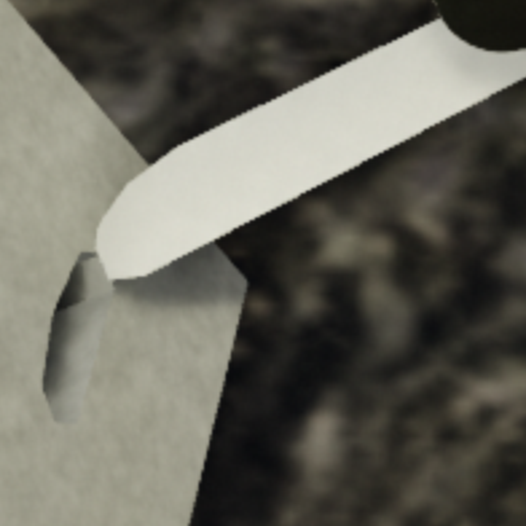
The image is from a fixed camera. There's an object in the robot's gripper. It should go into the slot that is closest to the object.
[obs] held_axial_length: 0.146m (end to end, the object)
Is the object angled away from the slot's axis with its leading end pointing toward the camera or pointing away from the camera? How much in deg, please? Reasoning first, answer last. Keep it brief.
If it were straight, the object would be seen about 59° from end-on
It's seen about 58° from end-on
Its tail end leans 59 - 58 = 1° toward the camera, so its leading end points away from the camera
=> away, 1 degree

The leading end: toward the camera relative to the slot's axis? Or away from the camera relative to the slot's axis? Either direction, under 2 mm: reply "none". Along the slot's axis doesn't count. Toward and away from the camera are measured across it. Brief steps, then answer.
Leading end at (103, 239), slot at (75, 332)
Gap along the axis ≈ 0.4 mm
Pushed straight in, it lands at (98, 241)
Its miss has a component of 55.4 px away from the camera
Scale that way ≈ 7.77 px/mm
Offset = 55.4 / 7.77 = 7.1 mm
=> away

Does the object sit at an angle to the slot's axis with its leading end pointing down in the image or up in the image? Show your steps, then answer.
Leading end at (103, 239)
30 mm back along its center line: (450, 57)
If it were straight, that would be at (470, 91)
The difference has a component of 38.8 px up in the image
At about 15.42 px/mm, that's 38.8 / 15.42 = 2.5 mm
Its tail end leans asin(2.5 / 30) = 5° that way, so its leading end points down in the image
=> down

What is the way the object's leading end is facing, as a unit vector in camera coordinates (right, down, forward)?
[-0.78, 0.39, 0.49]
